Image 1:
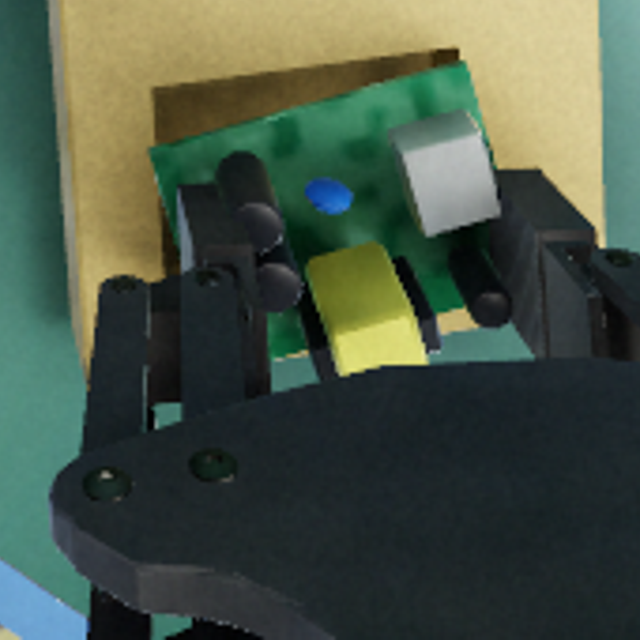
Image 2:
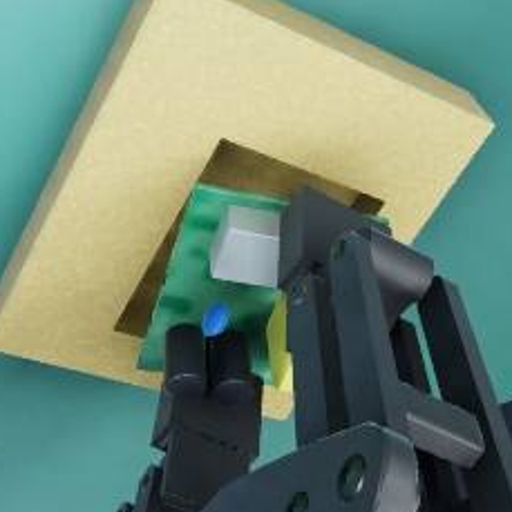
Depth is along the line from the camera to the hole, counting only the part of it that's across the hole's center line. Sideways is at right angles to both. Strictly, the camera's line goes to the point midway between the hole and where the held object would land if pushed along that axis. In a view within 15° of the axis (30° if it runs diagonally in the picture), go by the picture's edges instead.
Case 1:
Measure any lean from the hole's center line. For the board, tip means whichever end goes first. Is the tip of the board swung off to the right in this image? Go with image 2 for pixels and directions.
Yes.
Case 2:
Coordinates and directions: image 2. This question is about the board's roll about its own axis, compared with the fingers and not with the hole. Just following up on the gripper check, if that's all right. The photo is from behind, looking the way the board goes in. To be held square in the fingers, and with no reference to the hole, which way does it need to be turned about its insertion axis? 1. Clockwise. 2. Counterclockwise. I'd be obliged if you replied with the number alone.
1
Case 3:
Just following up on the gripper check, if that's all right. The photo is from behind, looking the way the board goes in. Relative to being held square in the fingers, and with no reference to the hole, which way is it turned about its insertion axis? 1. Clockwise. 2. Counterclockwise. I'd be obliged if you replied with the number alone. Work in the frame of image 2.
2
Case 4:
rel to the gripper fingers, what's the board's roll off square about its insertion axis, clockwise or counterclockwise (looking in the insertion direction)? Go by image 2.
counterclockwise
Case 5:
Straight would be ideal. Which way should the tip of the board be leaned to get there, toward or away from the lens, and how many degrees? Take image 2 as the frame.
Away from the lens, 5°
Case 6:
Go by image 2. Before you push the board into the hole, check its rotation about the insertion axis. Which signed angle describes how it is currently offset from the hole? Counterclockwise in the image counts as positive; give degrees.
+12°
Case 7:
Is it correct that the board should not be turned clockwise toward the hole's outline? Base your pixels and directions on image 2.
No
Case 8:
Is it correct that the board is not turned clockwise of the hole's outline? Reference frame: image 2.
Yes
